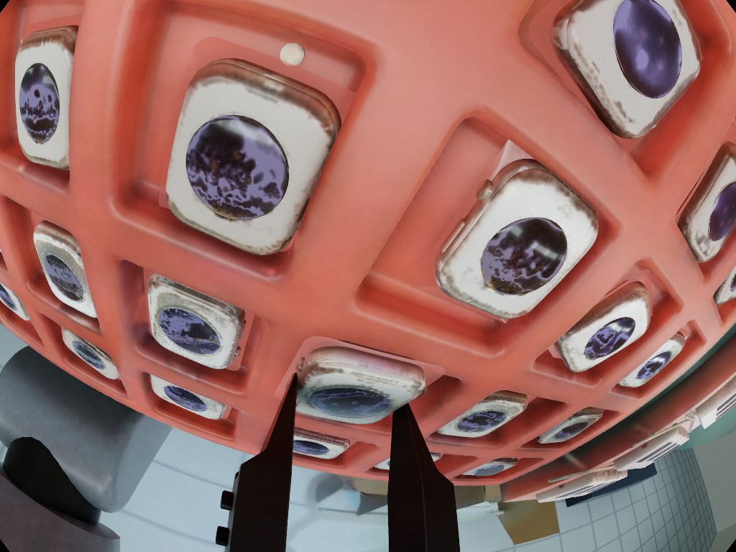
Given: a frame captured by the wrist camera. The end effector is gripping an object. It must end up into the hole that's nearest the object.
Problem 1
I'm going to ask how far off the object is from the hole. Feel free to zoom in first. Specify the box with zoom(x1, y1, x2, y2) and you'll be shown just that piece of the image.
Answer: zoom(120, 50, 560, 490)
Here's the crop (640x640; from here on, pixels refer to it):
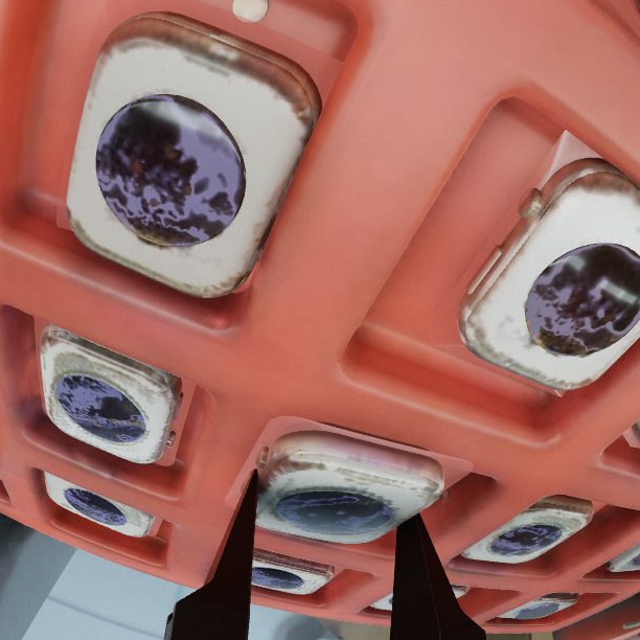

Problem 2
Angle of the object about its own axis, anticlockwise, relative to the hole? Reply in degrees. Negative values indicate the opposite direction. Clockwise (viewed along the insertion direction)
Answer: 0

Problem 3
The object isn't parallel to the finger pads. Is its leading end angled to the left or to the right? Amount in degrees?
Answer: 0°

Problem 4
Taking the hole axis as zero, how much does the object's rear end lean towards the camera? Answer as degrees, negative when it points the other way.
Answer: -6

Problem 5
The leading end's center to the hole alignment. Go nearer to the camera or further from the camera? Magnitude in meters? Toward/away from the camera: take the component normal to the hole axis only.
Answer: 0.0210 m further

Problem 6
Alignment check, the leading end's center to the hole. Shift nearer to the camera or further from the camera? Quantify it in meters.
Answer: 0.0210 m further

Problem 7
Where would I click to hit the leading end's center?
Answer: (336, 475)

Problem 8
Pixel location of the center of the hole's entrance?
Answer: (362, 509)

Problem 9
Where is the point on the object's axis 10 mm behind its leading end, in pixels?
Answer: (334, 514)

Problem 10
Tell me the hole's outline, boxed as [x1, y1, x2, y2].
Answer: [236, 421, 511, 560]

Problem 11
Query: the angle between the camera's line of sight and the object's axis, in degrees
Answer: 64

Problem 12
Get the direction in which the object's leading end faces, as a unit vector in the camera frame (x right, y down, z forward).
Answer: [0.02, -0.71, 0.71]

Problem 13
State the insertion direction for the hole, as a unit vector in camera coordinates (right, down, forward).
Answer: [0.03, -0.63, 0.77]

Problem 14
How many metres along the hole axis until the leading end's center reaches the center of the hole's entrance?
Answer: 0.0024 m

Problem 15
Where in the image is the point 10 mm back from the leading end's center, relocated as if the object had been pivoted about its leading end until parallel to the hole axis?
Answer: (333, 513)

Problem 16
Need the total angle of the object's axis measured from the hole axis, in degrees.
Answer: 6
